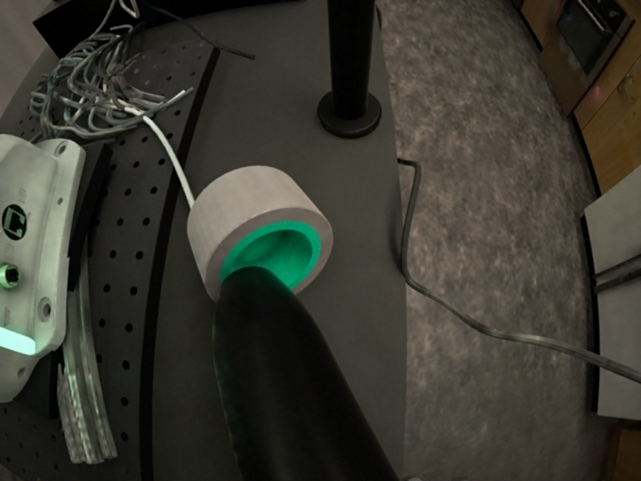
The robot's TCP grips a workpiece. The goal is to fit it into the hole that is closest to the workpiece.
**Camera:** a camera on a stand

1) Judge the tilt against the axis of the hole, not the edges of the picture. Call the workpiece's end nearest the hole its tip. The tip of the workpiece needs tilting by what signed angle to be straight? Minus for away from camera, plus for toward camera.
+9.8°
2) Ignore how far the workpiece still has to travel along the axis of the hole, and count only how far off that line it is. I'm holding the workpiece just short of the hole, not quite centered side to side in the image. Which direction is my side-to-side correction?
Rightward.
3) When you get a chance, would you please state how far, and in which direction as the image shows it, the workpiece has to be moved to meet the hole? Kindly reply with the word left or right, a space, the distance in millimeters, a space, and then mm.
right 13.4 mm
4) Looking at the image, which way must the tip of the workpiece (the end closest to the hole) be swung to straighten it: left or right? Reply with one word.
left
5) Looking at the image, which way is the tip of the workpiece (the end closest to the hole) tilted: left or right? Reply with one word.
right
